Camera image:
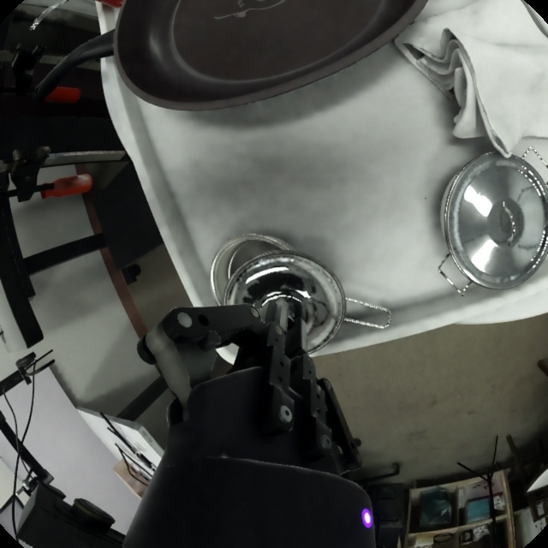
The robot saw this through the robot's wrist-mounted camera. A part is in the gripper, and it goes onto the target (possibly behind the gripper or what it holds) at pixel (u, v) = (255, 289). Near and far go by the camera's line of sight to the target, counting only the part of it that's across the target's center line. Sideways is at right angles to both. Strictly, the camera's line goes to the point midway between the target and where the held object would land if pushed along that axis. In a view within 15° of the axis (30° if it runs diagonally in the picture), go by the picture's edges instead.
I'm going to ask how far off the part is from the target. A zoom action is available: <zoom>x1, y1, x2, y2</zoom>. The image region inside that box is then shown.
<zoom>130, 130, 410, 410</zoom>
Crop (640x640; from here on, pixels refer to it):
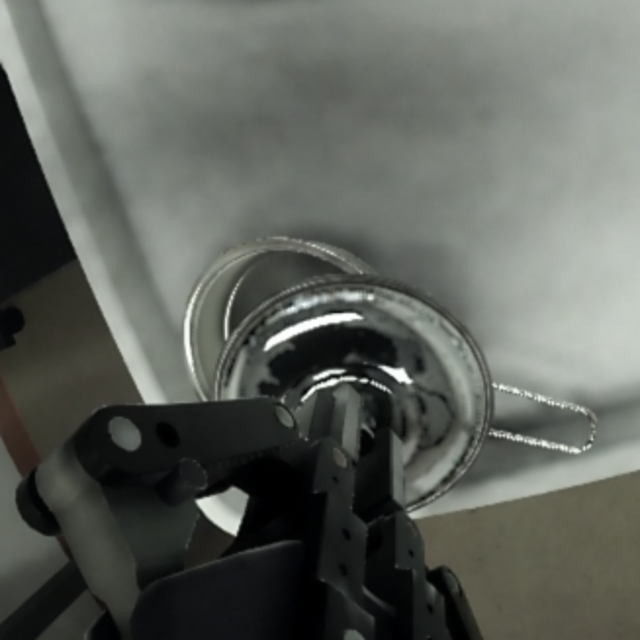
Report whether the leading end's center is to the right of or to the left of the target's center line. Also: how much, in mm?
right, 28.0 mm
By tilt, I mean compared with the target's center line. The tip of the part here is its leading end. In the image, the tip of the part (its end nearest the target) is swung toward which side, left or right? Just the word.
left
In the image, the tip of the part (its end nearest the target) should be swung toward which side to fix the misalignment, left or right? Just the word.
right
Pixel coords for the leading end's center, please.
(351, 409)
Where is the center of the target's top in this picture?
(287, 364)
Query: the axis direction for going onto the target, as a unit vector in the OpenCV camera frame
[0.35, -0.33, 0.88]
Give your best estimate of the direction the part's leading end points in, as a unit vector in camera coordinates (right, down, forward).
[0.08, -0.37, 0.92]
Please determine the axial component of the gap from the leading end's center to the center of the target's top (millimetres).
23.2 mm
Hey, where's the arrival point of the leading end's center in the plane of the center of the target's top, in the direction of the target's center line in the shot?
(371, 381)
